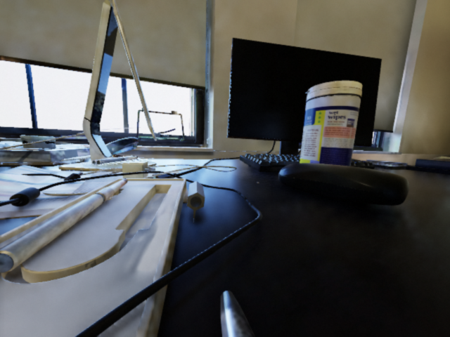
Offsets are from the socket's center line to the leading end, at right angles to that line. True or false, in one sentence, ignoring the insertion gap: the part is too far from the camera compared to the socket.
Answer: False, it is not too far from the camera.
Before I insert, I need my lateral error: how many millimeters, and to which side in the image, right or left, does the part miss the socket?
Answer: 9.2 mm, right
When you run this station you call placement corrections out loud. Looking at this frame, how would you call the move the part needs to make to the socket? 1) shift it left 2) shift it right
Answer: 1
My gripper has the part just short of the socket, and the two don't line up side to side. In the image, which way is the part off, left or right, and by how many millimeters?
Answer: Right, 9.2 mm
